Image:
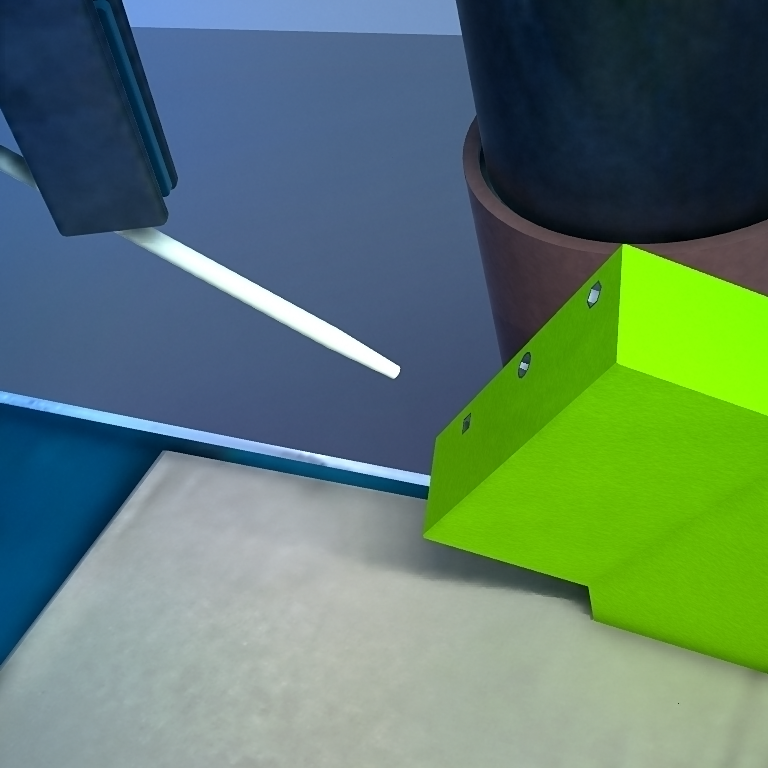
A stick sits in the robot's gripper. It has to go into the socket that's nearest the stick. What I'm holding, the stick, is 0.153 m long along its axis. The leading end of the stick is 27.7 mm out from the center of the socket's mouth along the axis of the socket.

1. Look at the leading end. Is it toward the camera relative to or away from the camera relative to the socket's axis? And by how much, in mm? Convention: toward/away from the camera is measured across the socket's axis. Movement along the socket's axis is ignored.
3 mm away
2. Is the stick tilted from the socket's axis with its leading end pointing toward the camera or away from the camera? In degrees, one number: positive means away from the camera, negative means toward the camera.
8.8
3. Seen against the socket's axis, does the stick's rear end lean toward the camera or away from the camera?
toward
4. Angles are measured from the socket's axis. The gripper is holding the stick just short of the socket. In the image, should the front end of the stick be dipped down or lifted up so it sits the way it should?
up
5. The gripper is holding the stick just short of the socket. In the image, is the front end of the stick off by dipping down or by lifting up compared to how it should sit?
down
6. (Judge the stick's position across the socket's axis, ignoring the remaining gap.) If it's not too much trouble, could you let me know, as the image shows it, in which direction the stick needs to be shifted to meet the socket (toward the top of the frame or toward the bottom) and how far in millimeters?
Toward the top of the frame, 11 mm
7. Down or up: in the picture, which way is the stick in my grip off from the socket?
down
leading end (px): (397, 373)
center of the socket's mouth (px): (524, 365)
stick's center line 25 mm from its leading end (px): (307, 324)
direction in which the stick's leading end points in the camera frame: [0.81, 0.44, 0.39]
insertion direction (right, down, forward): [0.92, 0.30, 0.24]
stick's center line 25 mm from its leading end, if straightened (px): (295, 340)
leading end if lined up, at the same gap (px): (415, 328)
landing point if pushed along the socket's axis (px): (505, 408)
